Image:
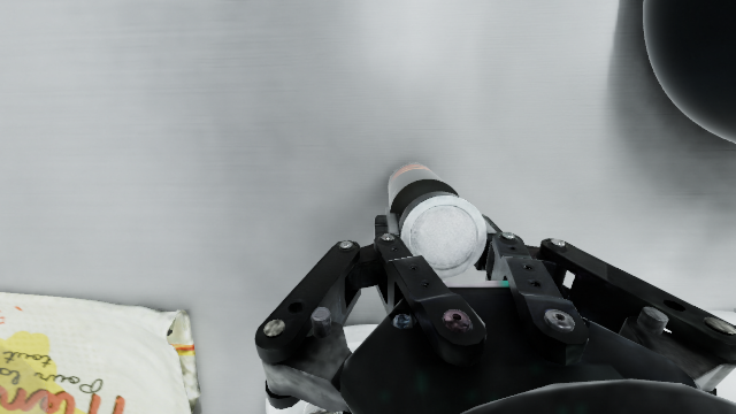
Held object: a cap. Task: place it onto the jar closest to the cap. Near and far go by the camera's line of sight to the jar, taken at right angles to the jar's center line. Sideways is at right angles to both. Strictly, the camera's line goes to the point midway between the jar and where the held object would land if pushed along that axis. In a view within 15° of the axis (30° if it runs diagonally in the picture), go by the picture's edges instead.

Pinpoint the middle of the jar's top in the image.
[426, 215]
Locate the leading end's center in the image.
[437, 230]
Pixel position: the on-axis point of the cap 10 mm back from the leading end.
[442, 236]
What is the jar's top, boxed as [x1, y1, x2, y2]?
[389, 178, 464, 249]
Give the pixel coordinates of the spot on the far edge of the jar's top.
[442, 246]
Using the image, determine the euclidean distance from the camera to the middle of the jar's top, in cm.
15.5 cm
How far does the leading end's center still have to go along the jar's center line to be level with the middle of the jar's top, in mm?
11.3 mm
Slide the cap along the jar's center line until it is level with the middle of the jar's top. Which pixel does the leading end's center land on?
[433, 223]
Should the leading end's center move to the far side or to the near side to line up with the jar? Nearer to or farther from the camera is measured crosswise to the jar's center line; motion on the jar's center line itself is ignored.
near side
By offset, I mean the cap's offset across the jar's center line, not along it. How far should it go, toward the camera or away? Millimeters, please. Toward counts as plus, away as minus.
+6.1 mm
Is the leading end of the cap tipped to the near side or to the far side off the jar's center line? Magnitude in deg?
1° to the far side
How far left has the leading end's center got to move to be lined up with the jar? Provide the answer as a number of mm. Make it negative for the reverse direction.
1.4
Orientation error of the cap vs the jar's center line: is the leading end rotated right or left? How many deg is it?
5° left
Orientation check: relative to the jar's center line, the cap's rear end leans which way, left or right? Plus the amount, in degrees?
5° right
